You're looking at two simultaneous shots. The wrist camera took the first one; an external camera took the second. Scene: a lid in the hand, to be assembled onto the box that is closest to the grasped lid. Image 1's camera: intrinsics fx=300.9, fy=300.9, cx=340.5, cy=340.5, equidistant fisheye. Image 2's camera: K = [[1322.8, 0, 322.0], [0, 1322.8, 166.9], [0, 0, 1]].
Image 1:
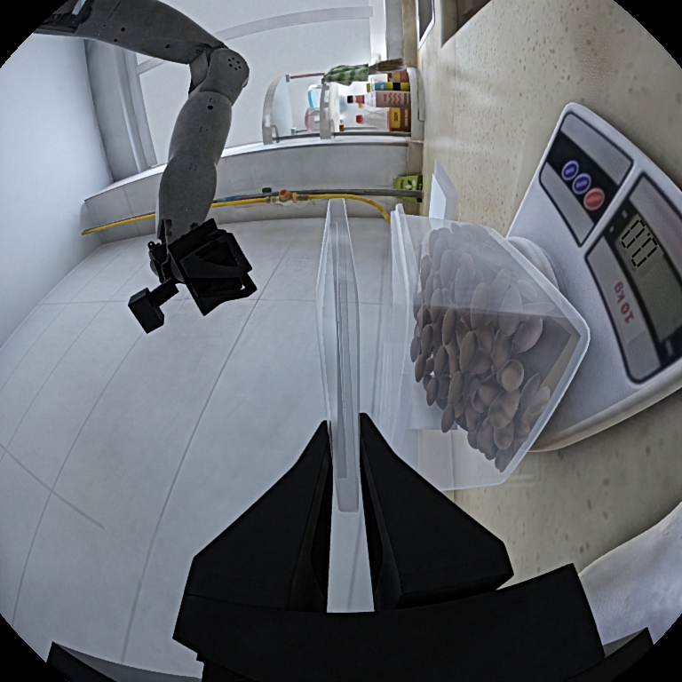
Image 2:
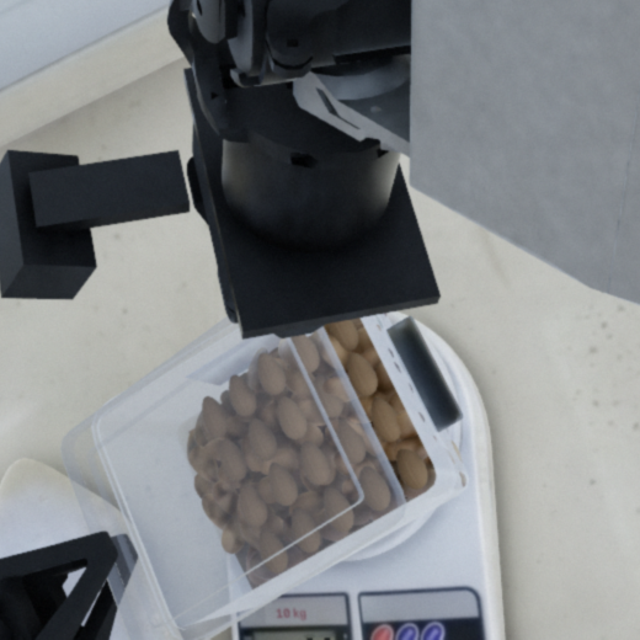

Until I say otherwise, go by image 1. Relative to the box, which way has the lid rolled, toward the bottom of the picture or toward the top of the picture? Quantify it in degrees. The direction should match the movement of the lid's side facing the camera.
0°
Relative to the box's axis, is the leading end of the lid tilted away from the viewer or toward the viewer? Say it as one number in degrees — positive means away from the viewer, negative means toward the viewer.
7
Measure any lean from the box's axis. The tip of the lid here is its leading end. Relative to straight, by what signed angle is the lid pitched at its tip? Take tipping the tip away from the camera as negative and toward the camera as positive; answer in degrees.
-7°
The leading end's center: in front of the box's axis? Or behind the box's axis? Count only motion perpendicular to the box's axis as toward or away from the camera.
in front
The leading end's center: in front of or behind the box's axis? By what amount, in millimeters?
in front, 14.0 mm
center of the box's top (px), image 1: [387, 333]
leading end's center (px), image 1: [350, 331]
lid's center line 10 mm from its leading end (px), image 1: [333, 331]
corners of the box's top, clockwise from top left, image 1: [391, 207], [396, 314], [373, 501], [384, 338]
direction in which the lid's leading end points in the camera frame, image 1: [1.00, -0.04, -0.01]
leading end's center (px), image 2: [226, 474]
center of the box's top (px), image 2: [257, 449]
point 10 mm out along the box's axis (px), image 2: [249, 449]
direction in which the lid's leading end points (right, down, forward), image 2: [0.52, 0.16, 0.84]
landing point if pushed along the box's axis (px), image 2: [245, 475]
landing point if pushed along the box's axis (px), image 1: [388, 333]
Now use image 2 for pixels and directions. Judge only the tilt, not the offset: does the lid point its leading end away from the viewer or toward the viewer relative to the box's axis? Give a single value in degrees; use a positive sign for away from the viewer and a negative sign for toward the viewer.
-8
